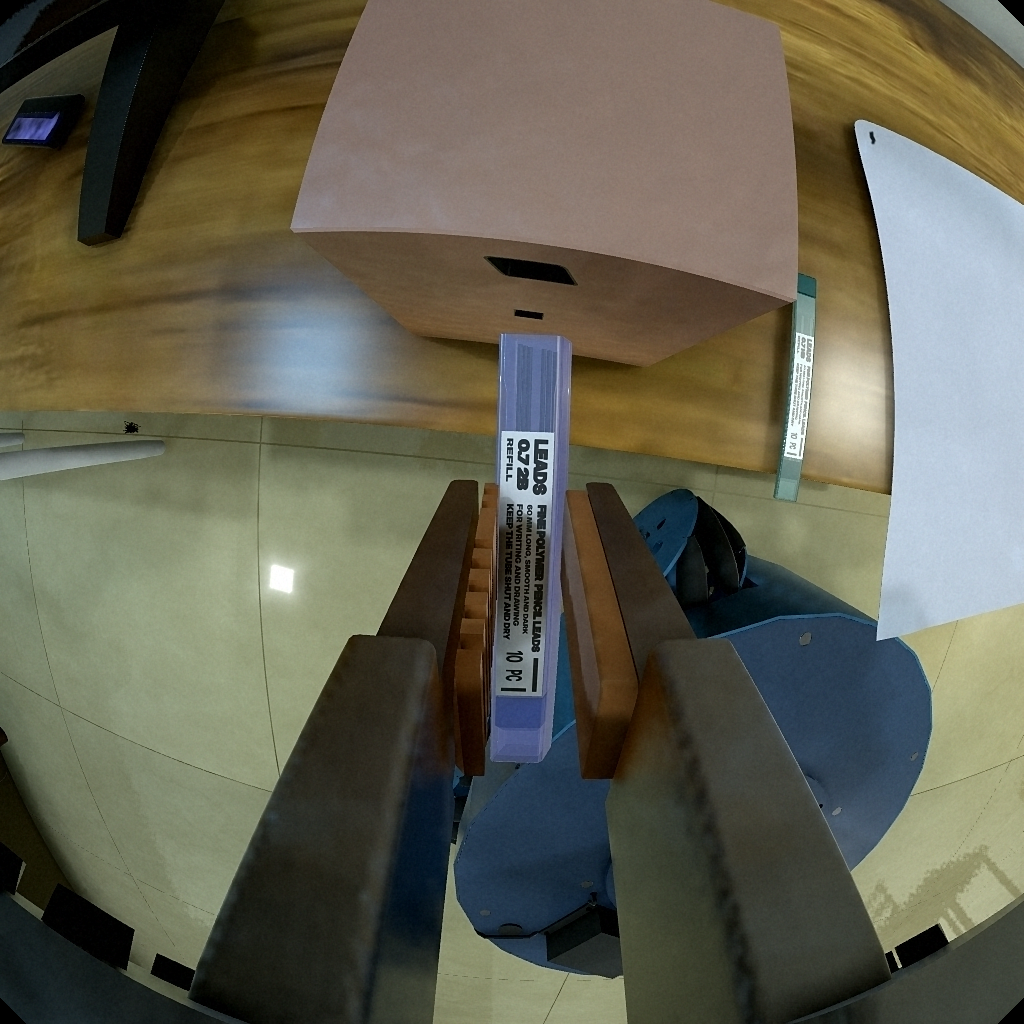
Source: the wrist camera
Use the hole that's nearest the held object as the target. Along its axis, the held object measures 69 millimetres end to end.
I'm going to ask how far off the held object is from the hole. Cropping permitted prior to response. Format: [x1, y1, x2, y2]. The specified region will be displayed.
[290, 130, 720, 560]
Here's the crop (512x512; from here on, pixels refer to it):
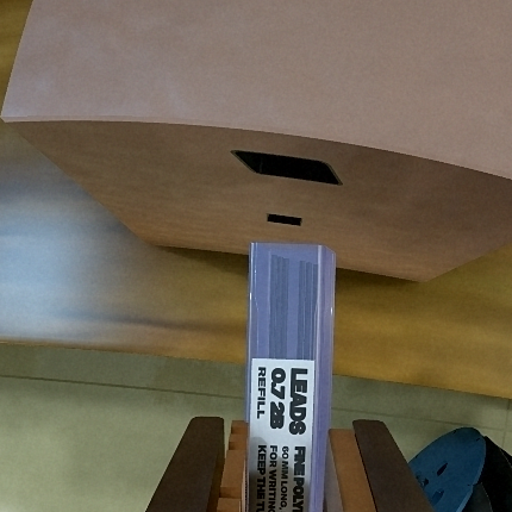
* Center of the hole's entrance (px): [289, 167]
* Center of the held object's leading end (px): [294, 246]
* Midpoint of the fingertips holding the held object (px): [286, 476]
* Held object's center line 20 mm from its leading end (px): [289, 409]
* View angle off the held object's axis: 78°
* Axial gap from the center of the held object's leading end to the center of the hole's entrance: 10.8 mm
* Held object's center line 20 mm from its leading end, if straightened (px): [271, 408]
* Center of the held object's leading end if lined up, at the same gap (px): [277, 247]
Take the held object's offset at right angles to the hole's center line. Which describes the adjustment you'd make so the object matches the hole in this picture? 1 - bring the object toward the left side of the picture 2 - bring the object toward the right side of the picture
1
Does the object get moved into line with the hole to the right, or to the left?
left
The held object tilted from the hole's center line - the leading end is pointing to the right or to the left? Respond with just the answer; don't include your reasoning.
Left
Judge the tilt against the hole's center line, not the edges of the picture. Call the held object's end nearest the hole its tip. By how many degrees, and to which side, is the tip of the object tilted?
6° to the left
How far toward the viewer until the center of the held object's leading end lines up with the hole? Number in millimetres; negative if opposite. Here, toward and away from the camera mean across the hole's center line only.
-2.1
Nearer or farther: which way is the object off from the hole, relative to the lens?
Nearer
